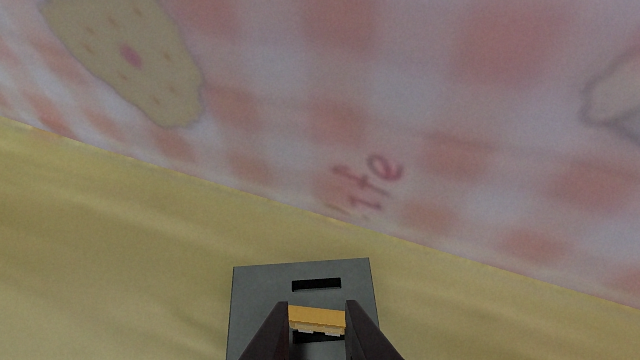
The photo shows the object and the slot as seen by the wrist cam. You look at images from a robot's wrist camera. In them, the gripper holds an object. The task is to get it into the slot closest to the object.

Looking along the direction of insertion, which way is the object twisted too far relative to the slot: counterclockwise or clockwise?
clockwise
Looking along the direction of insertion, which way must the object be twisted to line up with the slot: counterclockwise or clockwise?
counterclockwise
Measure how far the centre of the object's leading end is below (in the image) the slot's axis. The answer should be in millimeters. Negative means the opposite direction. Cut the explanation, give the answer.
0.7
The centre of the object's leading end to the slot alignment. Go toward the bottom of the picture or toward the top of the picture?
Up
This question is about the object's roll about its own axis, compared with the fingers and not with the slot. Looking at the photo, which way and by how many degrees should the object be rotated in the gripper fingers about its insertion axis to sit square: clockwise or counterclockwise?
counterclockwise, 8.3°
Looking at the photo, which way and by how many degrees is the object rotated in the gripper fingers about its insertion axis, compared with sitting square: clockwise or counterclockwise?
clockwise, 8.3°
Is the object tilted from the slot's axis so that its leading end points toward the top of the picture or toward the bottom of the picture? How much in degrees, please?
Down, 3.3°
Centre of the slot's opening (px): (319, 335)
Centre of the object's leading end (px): (319, 333)
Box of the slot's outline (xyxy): [292, 326, 346, 343]
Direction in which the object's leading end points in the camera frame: [0.03, 0.63, 0.78]
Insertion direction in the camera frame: [0.02, 0.58, 0.81]
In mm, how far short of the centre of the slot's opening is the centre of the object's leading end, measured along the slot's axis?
Can't tell exactly when looking along the axis: roughly 0 to 13 mm. A side view would settle it.
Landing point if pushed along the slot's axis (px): (319, 337)
